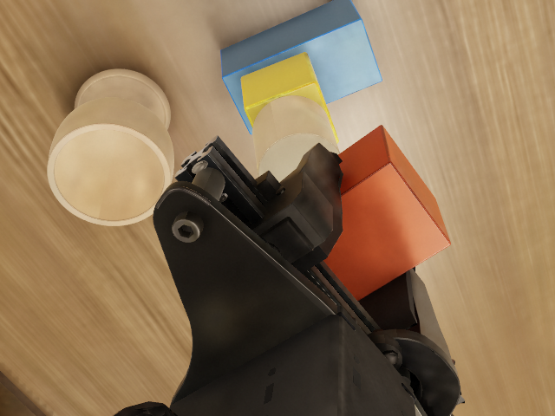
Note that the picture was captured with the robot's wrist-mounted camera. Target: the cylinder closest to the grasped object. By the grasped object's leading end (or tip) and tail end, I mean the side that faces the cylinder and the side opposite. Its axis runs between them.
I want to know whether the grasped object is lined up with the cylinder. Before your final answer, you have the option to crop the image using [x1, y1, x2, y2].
[160, 60, 470, 370]
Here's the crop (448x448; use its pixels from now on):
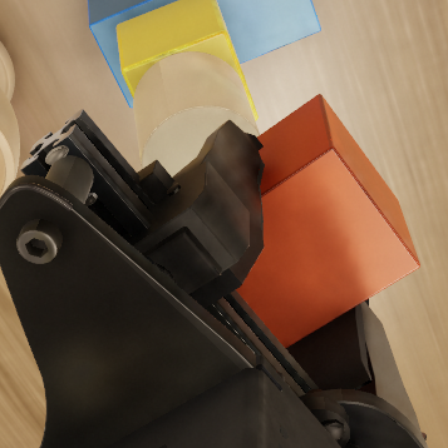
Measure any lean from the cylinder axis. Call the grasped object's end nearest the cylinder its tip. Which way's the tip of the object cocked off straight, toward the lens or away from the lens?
Away
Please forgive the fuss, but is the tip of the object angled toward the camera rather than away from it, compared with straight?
No
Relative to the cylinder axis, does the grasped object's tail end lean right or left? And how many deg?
Left, 6.5 degrees
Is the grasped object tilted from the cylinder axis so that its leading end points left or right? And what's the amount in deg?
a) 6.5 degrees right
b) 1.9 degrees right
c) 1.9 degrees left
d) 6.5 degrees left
a
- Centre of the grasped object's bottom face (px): (242, 226)
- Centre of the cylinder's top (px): (203, 161)
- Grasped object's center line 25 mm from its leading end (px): (242, 283)
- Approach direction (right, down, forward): [-0.10, -0.57, 0.82]
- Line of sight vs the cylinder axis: 32.5 degrees
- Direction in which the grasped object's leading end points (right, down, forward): [0.06, -0.42, 0.90]
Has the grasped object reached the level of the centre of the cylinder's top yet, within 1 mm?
No
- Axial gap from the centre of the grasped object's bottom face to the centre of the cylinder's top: 29.7 mm
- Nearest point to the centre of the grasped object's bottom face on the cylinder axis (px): (220, 233)
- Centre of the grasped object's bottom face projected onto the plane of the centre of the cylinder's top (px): (222, 154)
